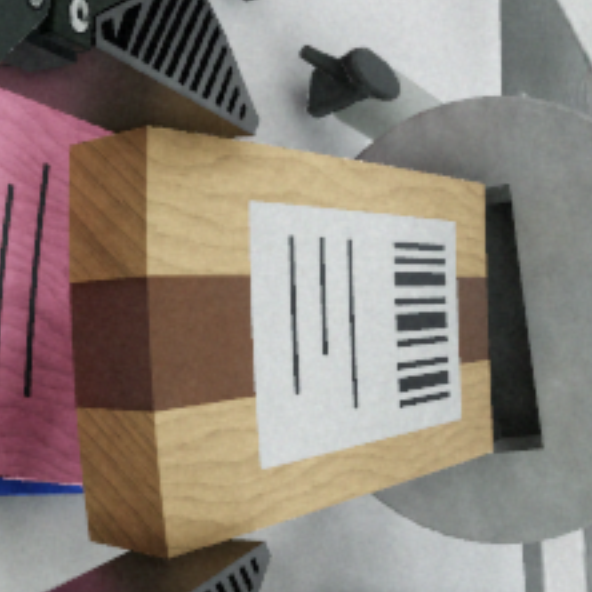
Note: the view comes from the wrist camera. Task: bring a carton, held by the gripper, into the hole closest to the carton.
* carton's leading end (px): [451, 319]
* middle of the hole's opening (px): [485, 321]
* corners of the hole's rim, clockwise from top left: [429, 197], [509, 183], [543, 448], [463, 456]
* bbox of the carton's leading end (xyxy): [412, 183, 493, 451]
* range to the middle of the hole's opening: 29.8 cm
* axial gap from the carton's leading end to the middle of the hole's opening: 4.7 mm
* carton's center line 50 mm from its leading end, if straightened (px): [381, 324]
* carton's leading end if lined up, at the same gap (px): [479, 322]
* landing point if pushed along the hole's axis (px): [456, 318]
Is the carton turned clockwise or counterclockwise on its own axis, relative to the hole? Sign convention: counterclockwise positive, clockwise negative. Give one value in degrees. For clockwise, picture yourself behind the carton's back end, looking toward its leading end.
-6
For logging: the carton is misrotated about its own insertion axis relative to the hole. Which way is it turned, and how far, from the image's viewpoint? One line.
clockwise 6 degrees
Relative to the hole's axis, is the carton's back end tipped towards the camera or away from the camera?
away
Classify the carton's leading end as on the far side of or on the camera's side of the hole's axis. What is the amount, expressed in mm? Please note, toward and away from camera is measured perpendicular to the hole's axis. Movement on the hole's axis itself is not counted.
far side, 9.7 mm
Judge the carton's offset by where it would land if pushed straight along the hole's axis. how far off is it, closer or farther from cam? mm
farther, 9.7 mm
